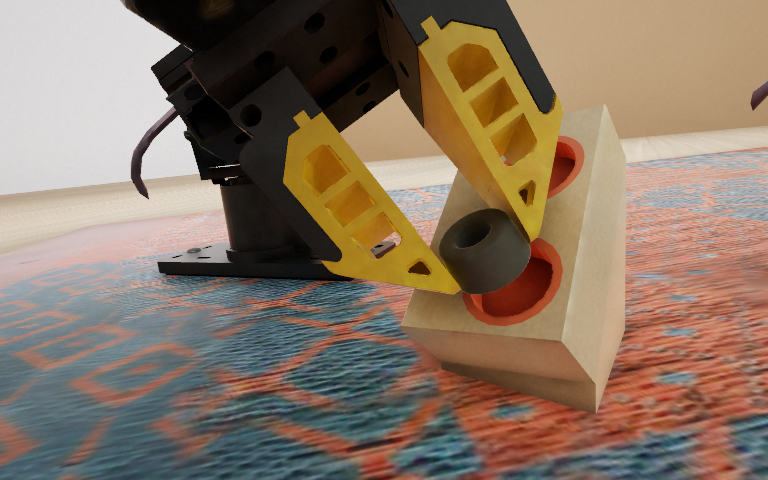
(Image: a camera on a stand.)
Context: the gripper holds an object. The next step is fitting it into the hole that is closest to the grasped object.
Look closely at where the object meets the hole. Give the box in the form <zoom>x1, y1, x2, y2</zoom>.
<zoom>420, 170, 590, 340</zoom>
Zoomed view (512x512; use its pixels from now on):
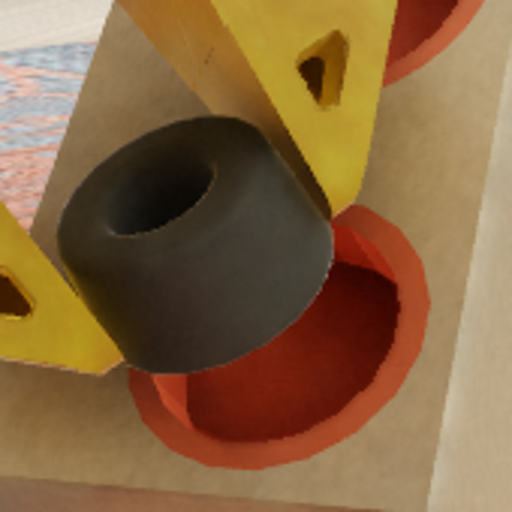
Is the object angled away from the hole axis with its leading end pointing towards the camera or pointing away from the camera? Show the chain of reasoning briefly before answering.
Leading end at (216, 287)
10 mm back along its center line: (172, 216)
If it were straight, that would be at (172, 232)
The difference has a component of 13.7 px away from the camera
At about 7.15 px/mm, that's 13.7 / 7.15 = 1.9 mm
Its back end leans asin(1.9 / 10) = 11° that way, so its leading end points towards the camera
=> Towards
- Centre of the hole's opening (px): (268, 326)
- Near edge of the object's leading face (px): (270, 350)
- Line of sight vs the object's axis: 54°
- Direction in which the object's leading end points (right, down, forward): [0.54, 0.72, 0.43]
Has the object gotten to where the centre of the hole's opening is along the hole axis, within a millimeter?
No
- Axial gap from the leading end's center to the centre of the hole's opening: 6.7 mm
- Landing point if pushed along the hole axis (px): (244, 321)
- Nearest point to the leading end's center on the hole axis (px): (240, 291)
